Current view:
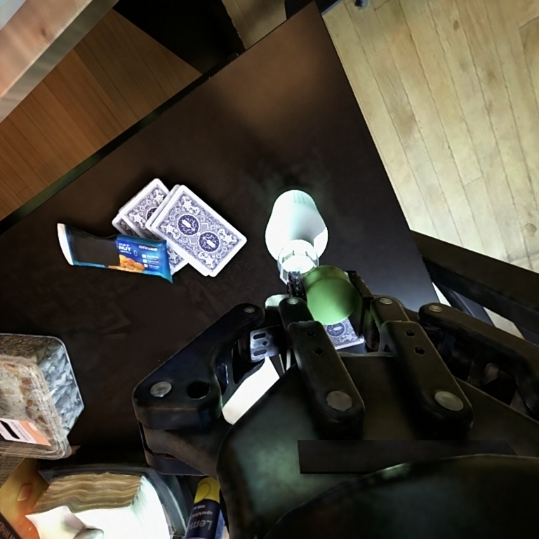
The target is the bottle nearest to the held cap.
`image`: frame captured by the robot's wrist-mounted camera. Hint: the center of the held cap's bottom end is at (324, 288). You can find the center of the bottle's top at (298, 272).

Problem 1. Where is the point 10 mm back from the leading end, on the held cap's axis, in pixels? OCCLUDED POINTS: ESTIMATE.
(327, 296)
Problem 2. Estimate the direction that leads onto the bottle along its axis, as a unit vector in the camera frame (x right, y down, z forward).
[0.06, -0.41, 0.91]
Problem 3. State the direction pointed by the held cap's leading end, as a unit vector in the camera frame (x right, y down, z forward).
[0.00, -0.37, 0.93]
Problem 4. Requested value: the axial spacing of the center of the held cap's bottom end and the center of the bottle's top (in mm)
12
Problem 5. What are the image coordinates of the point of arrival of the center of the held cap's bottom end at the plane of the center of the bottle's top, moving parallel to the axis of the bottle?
(321, 279)
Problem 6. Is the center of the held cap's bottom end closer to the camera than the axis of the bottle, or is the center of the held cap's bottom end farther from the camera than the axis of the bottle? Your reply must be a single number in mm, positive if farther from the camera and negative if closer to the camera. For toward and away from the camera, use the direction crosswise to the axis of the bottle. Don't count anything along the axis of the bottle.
6
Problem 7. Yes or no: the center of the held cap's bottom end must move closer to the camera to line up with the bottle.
yes
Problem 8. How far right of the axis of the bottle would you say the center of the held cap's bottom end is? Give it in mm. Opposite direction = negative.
13
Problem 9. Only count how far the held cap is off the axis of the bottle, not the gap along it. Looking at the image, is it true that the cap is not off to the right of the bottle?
No
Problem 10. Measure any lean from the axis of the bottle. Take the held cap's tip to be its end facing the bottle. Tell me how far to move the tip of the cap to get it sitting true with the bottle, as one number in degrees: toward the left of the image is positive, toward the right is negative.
-4°
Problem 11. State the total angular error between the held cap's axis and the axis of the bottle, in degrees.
4
